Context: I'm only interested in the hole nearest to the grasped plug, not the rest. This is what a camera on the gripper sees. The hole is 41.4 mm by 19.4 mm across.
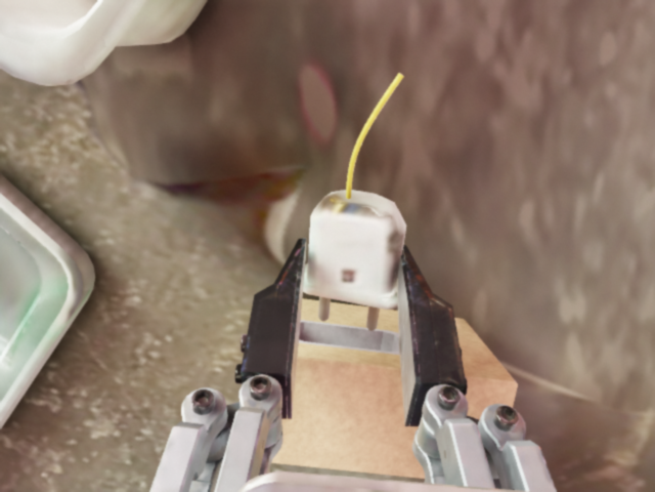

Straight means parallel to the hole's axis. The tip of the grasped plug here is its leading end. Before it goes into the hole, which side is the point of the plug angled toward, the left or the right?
It's angled toward the right.

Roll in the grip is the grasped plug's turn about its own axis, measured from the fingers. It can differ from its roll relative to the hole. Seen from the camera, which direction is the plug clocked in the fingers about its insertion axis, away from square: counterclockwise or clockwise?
clockwise

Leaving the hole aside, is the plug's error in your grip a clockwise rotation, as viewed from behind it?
Yes

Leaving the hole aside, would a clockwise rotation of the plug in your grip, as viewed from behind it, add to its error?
Yes

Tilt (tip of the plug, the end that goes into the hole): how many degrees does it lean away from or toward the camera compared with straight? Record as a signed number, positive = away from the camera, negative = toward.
24°

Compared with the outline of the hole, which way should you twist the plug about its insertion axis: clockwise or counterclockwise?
Twist it counterclockwise.

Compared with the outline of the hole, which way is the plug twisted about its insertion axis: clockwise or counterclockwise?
It's twisted clockwise.
